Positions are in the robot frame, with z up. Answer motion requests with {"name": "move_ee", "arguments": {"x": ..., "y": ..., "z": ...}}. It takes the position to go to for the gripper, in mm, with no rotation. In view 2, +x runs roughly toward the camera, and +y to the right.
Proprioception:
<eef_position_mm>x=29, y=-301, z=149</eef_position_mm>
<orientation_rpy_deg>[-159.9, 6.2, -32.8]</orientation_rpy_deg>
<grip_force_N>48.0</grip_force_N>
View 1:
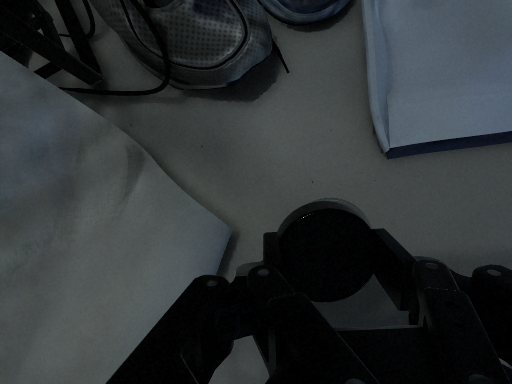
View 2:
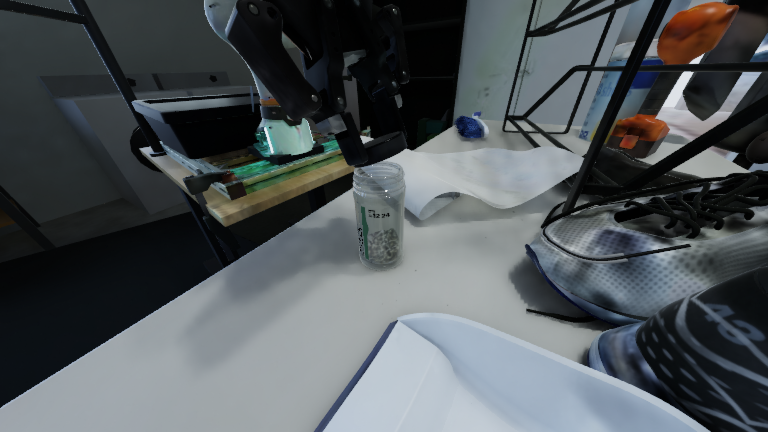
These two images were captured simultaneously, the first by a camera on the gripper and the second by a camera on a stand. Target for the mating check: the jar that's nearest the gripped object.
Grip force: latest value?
48.0 N
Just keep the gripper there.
{"name": "move_ee", "arguments": {"x": 29, "y": -301, "z": 149}}
